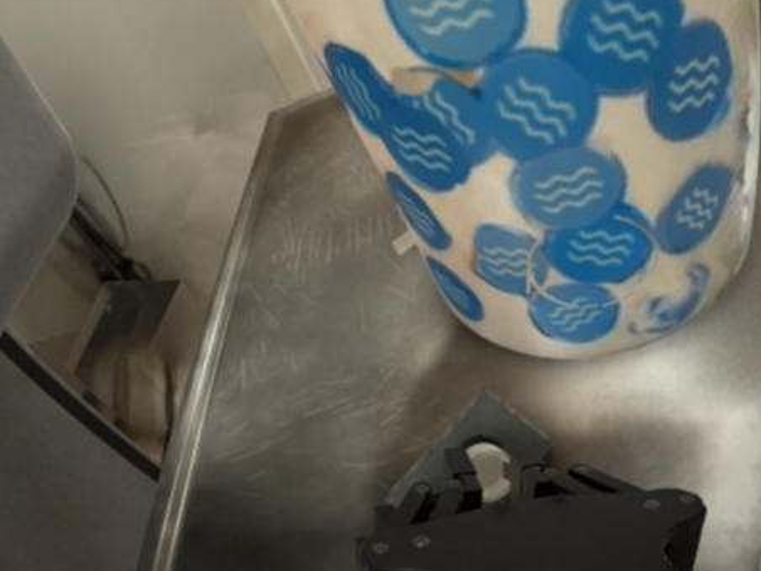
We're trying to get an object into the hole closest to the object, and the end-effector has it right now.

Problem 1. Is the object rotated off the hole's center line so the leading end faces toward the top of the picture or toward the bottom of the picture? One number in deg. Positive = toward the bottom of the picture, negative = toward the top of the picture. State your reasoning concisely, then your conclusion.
Leading end at [481, 467]
10 mm back along its center line: [487, 473]
If it were straight, that would be at [482, 475]
The difference has a component of 1.2 px toward the top of the picture
At about 2.7 px/mm, that's 1.2 / 2.7 = 0.4 mm
Its rear end leans asin(0.4 / 10) = 2° that way, so its leading end points toward the bottom of the picture
Answer: +2
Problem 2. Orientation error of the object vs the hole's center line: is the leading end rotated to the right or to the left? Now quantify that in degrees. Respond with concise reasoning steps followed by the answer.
Leading end at [481, 467]
10 mm back along its center line: [487, 473]
If it were straight, that would be at [482, 475]
The difference has a component of 5.3 px to the right
At about 2.9 px/mm, that's 5.3 / 2.9 = 1.8 mm
Its rear end leans asin(1.8 / 10) = 10° that way, so its leading end points to the left
Answer: 10 degrees left
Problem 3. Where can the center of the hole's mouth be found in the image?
[479, 458]
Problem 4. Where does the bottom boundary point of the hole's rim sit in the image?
[478, 482]
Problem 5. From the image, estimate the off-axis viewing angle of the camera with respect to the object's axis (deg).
18
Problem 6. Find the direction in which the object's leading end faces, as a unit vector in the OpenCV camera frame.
[0.05, 0.30, 0.95]
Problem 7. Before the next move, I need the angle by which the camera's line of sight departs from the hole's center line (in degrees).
15
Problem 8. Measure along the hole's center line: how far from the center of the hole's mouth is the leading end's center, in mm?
Hard to tell from nearly end-on: roughly 5 to 28 mm. A look from the side would help.
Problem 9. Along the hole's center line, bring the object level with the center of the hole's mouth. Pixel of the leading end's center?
[479, 458]
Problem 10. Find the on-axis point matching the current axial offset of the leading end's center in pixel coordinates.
[480, 468]
